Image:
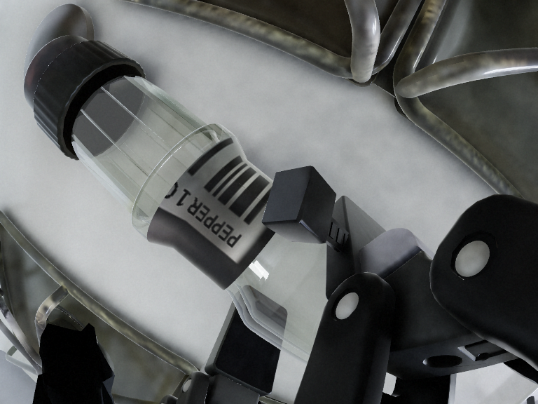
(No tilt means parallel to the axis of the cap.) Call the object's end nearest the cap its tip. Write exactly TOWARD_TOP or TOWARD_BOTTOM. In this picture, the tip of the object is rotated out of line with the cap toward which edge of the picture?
TOWARD_TOP
